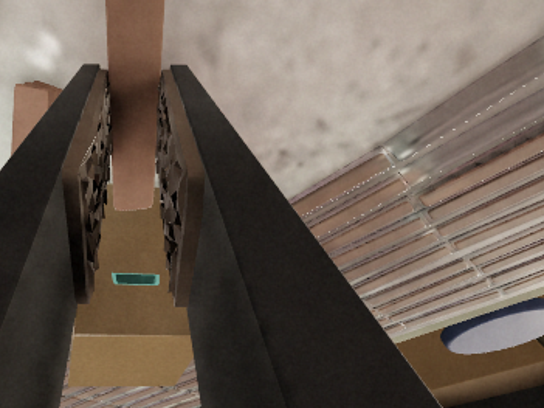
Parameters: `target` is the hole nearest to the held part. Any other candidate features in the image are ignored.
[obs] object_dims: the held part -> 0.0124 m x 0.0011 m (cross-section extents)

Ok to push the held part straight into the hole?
Not yet. Swing the held part's rear end 9 deg right, pivoting on its leading end. Roll it 4 deg clockwise, as seen from its rear end. Shift the held part 7 mm right and 2 mm towards the camera. Then slide it straight in.
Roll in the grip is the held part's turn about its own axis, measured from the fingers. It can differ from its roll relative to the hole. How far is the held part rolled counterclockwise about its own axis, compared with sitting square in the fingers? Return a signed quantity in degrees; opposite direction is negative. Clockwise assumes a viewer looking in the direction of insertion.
+9
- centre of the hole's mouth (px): (136, 279)
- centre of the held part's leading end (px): (133, 209)
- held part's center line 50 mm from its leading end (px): (135, 50)
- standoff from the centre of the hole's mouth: 32 mm
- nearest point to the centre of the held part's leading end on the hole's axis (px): (153, 221)
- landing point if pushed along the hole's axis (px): (119, 267)
